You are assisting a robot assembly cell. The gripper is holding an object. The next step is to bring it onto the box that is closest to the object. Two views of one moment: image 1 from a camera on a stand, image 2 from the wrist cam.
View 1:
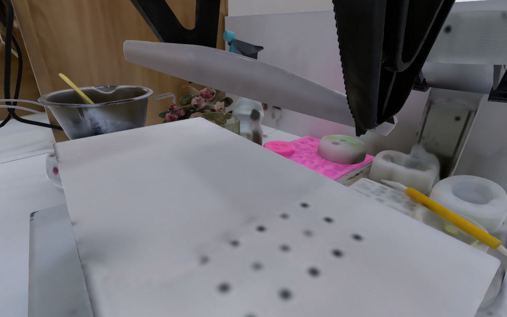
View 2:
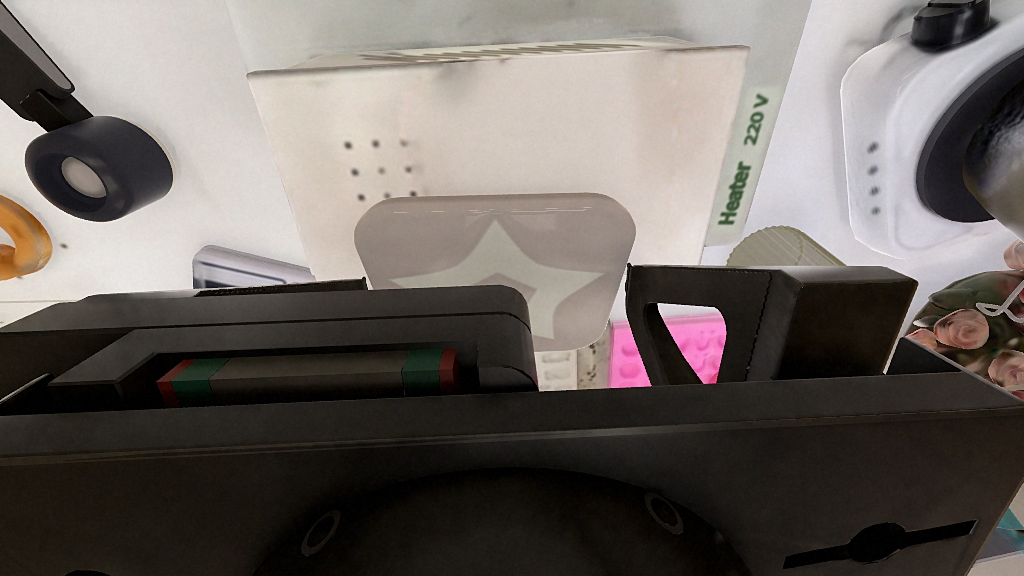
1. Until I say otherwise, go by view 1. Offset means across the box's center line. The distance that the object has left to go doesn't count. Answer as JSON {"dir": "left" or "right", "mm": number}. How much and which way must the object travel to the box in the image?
{"dir": "left", "mm": 19.6}
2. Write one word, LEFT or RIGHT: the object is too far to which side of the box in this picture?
RIGHT
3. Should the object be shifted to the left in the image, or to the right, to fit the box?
It should be shifted to the left.
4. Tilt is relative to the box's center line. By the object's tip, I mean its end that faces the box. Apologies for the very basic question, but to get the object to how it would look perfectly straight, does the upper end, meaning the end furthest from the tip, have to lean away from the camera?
No
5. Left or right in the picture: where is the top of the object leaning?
Right
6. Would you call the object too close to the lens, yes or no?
No
